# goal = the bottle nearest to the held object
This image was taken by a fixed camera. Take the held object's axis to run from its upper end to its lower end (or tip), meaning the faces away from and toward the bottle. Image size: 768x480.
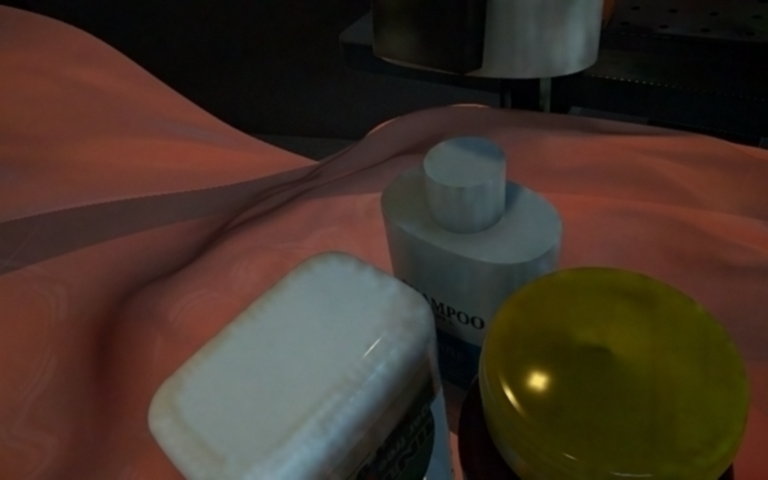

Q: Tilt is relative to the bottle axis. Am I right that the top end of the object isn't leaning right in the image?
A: No
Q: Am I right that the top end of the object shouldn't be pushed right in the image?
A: Yes
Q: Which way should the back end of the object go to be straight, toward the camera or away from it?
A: Toward the camera, by 15°.
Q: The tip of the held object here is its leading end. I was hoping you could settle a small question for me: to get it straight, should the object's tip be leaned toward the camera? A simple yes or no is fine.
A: No
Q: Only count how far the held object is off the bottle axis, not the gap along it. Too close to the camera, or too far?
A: Too far.
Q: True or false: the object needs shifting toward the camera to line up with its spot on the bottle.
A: True
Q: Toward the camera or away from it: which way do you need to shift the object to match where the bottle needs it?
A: Toward
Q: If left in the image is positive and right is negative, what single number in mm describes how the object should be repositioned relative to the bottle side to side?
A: +4.1 mm
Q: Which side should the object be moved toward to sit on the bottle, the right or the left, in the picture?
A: left
